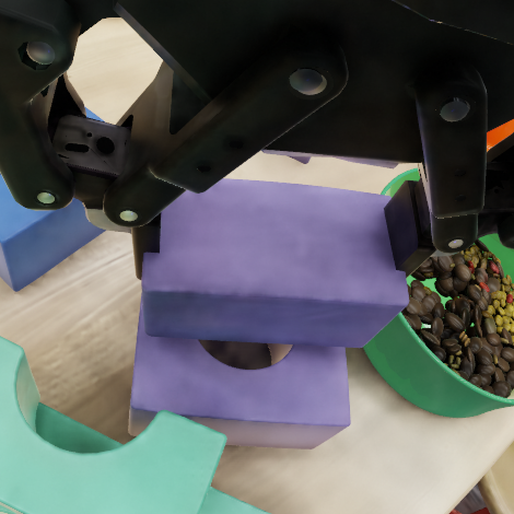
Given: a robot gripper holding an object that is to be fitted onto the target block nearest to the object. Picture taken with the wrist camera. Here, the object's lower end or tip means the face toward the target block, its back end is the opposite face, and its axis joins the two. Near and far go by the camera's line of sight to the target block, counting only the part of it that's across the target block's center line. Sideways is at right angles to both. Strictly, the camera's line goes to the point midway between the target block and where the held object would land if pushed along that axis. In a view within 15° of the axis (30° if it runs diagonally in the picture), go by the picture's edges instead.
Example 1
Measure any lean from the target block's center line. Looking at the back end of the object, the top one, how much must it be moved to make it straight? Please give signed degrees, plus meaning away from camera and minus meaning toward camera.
+6°

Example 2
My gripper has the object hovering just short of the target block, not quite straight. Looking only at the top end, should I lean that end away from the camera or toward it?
Away from the camera.

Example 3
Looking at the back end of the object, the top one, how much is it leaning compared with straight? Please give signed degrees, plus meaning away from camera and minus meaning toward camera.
-6°

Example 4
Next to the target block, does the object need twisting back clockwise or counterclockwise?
clockwise

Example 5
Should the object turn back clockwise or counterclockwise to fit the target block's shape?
clockwise

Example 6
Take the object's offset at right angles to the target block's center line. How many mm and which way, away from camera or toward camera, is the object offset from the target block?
6.0 mm away from the camera.

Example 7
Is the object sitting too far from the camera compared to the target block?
Yes
